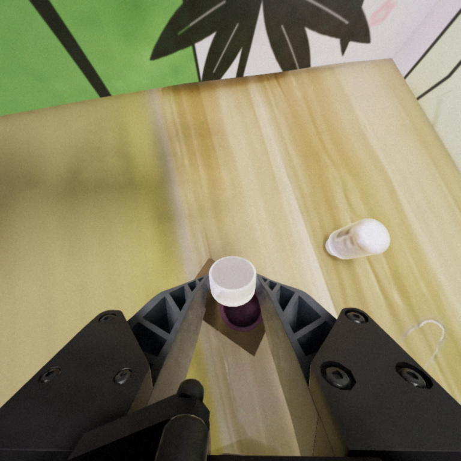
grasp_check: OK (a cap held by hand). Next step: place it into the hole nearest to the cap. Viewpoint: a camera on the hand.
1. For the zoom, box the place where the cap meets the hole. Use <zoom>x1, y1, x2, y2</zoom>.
<zoom>170, 250, 280, 360</zoom>
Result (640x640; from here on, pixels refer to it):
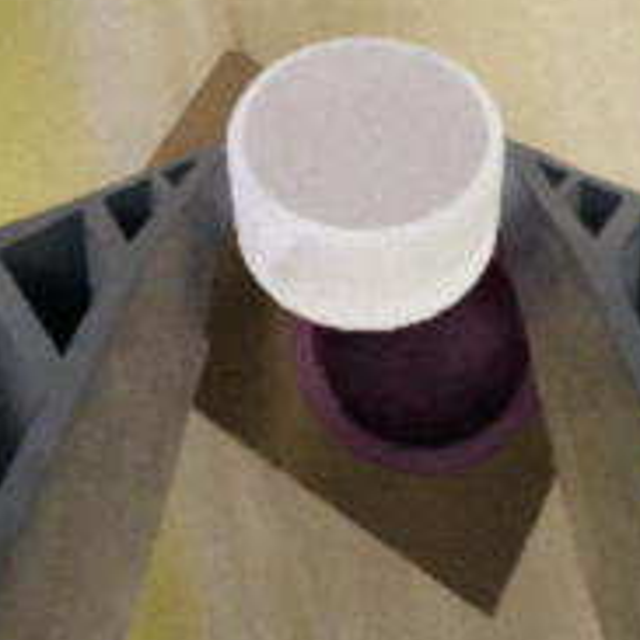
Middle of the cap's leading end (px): (367, 218)
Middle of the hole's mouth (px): (420, 326)
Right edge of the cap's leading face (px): (496, 221)
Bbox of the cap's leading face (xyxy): [237, 122, 496, 334]
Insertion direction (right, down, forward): [0.12, 0.54, 0.83]
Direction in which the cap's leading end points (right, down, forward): [0.02, 0.81, 0.58]
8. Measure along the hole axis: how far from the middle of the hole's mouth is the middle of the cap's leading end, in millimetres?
Hard to tell from nearly end-on: probably 25 to 42 mm. A look from the side would settle it.
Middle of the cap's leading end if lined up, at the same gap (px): (395, 251)
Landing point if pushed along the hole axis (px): (397, 299)
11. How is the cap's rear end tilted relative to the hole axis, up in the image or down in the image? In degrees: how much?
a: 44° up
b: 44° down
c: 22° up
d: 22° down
c
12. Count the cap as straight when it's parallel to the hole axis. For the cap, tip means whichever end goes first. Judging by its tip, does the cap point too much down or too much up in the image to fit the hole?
down
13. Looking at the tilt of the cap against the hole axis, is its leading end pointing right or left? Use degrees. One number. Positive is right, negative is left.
-5
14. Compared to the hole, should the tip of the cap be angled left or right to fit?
Right.
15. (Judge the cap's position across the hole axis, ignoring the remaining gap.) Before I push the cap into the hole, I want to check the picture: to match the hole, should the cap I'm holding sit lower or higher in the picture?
lower
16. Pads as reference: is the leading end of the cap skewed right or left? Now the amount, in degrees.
0°
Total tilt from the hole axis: 22°
